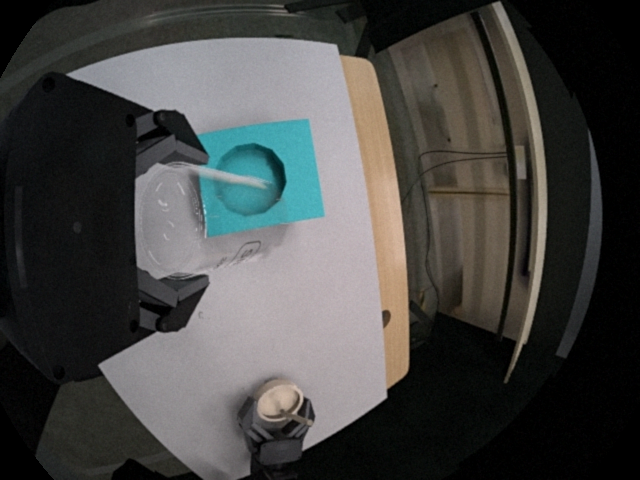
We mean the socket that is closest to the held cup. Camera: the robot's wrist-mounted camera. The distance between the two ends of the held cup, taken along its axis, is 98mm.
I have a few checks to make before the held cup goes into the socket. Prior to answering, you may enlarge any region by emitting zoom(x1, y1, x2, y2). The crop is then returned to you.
zoom(100, 130, 340, 370)
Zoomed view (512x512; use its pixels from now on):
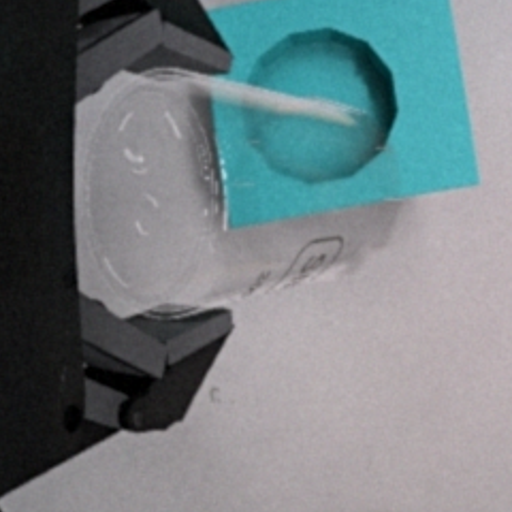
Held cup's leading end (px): [322, 190]
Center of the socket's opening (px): [318, 103]
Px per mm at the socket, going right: 2.1

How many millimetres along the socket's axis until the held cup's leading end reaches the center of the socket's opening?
Hard to tell when looking along the axis: roughly 15 to 41 mm. A look from the side would settle it.
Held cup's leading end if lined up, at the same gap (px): [315, 93]
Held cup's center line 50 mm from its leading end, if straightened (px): [315, 187]
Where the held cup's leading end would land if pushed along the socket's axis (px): [325, 191]

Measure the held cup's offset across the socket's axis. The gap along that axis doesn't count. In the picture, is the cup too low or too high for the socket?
It's too low in the picture.

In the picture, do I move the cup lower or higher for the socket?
Move it higher in the picture.

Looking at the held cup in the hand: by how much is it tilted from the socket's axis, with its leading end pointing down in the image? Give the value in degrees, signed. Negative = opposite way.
-1

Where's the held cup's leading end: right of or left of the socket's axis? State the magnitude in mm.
Right, 4 mm

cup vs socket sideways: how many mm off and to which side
4 mm, right

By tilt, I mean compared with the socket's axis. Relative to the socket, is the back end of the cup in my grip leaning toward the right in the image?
No

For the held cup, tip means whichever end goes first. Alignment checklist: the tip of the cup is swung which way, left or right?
right
